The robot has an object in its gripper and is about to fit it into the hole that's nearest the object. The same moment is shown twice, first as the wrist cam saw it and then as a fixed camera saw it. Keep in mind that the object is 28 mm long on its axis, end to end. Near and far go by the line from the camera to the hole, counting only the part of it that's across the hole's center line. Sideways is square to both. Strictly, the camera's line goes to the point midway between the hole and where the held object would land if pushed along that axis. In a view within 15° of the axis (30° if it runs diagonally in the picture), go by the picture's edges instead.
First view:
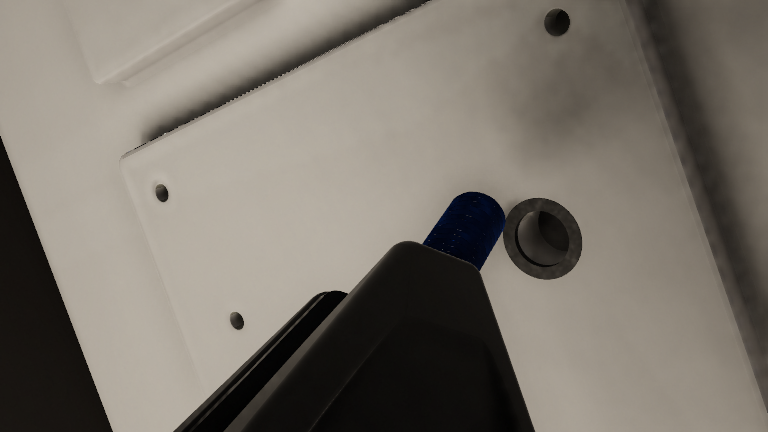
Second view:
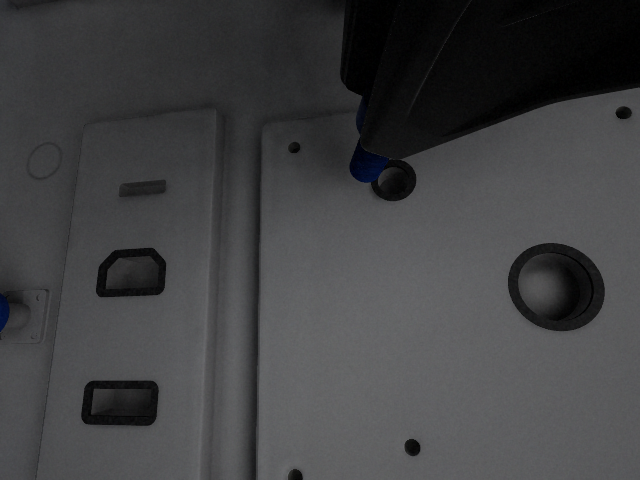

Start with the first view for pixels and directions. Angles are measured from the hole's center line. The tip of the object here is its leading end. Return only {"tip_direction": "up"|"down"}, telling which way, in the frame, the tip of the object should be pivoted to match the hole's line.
{"tip_direction": "down"}
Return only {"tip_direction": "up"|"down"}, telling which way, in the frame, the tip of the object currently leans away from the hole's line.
{"tip_direction": "up"}
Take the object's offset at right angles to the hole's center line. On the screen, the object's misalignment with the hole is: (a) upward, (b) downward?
(a) upward
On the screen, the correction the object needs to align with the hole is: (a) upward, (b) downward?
(b) downward
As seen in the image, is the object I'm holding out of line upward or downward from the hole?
upward
